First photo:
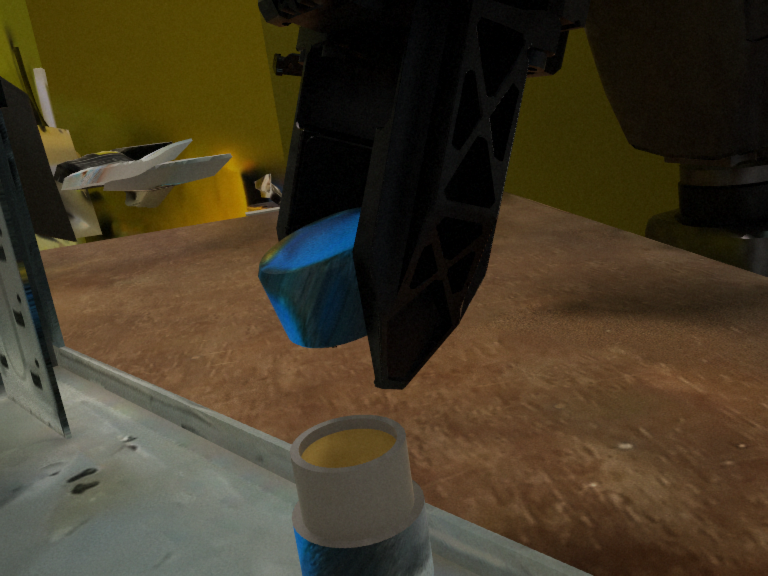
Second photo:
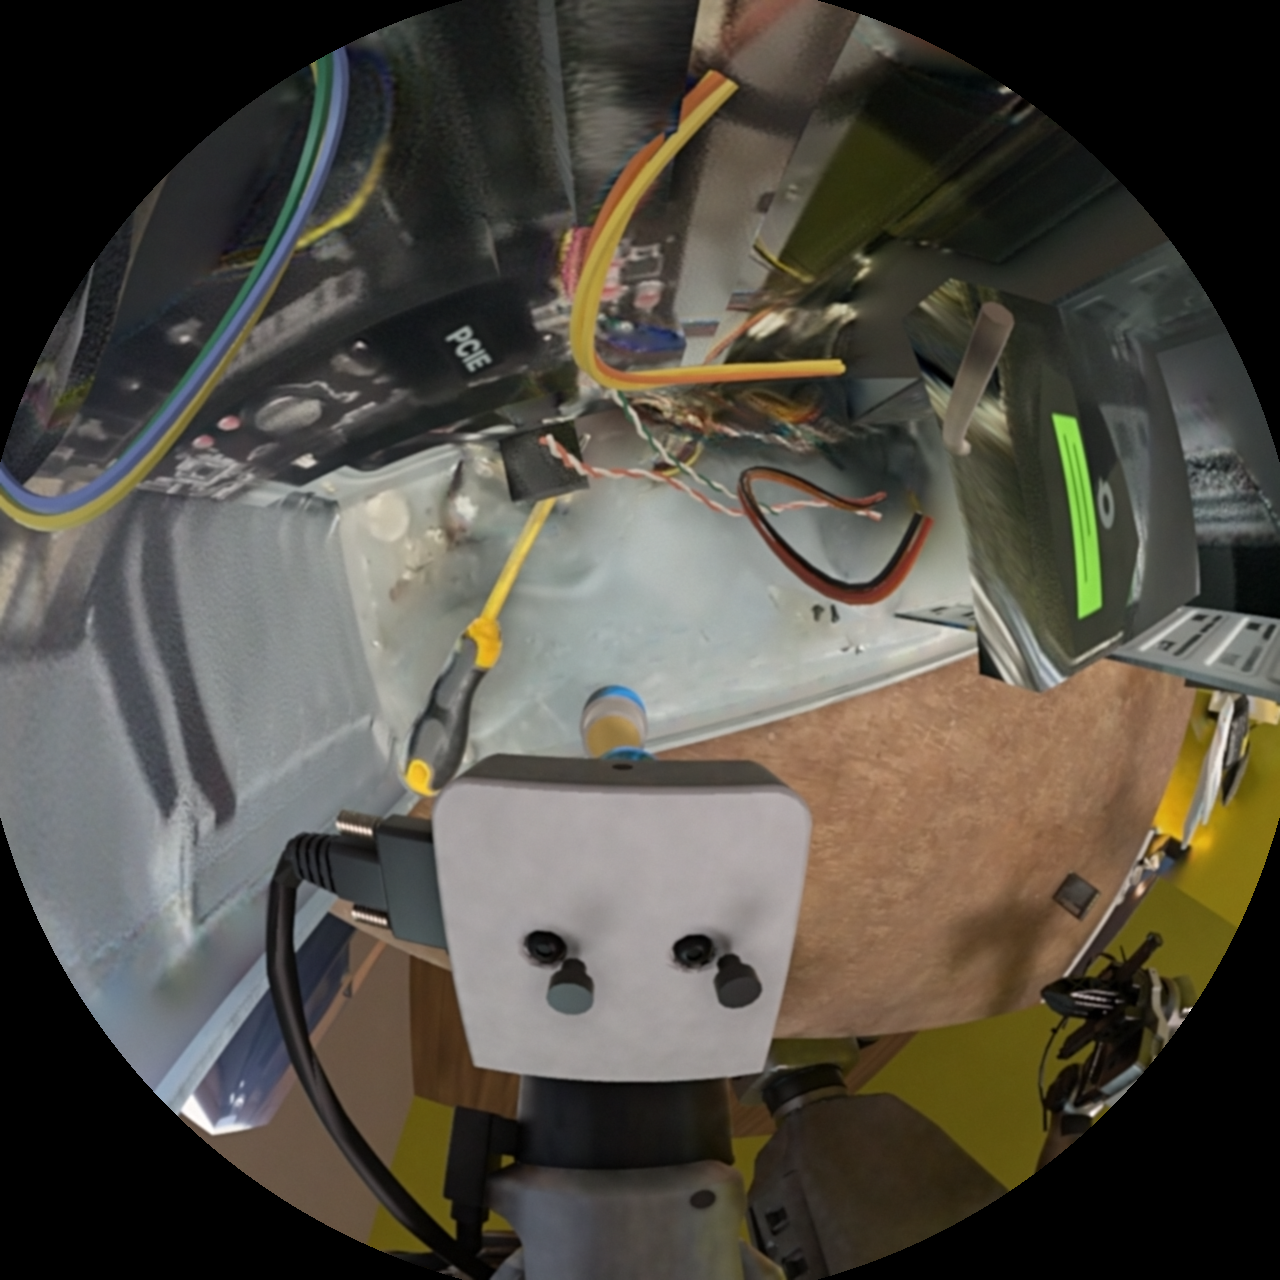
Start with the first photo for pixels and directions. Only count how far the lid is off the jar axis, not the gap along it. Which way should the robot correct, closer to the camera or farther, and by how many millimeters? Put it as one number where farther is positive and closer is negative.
-8.6 mm

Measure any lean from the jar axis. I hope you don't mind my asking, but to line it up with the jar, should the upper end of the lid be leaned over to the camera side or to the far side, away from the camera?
Far side

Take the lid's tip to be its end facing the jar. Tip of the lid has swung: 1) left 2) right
2

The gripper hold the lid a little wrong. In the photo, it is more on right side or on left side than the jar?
Right side

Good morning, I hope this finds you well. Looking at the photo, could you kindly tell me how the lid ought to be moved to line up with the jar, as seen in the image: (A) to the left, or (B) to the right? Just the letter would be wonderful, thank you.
A

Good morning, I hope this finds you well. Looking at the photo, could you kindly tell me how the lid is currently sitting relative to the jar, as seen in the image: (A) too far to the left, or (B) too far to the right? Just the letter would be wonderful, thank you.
B
